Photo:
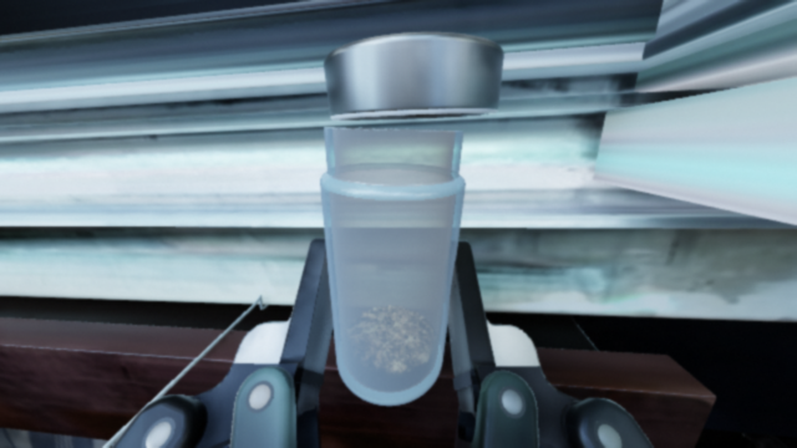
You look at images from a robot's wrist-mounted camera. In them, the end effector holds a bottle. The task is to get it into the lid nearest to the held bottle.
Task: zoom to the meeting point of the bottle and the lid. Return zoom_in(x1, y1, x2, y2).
zoom_in(190, 0, 580, 390)
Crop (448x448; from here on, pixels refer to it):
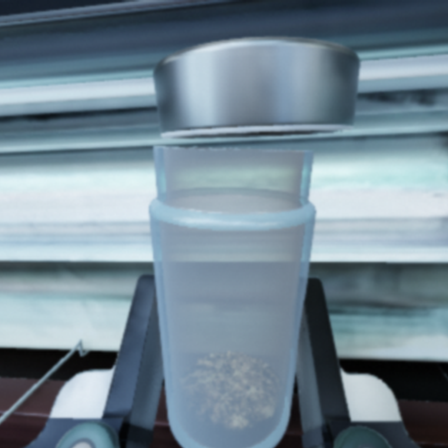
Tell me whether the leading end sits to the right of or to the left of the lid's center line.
Left
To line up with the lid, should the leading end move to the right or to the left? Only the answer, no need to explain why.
Right
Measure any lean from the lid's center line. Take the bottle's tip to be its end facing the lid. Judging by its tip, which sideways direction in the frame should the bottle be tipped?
Left
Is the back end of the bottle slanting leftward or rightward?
It slants leftward.
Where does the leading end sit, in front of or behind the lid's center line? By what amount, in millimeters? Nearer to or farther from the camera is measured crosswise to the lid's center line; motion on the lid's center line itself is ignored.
Can't tell exactly from this view: somewhere between 12.0 mm in front and 17.0 mm behind. I'd look again from closer, or from another side.
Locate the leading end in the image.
(234, 148)
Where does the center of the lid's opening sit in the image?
(254, 134)
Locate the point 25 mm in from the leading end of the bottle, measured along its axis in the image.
(232, 244)
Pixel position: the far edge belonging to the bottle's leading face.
(236, 148)
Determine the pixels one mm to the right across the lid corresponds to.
4.1
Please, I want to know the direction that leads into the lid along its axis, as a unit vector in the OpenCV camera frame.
[-0.04, -0.93, -0.37]
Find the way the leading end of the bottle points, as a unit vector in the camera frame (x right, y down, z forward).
[0.02, -0.93, -0.36]
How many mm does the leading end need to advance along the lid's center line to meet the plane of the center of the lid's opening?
2.9 mm
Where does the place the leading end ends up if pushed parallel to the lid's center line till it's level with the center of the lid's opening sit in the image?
(233, 135)
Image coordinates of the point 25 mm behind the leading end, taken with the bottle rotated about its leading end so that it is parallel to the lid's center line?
(238, 244)
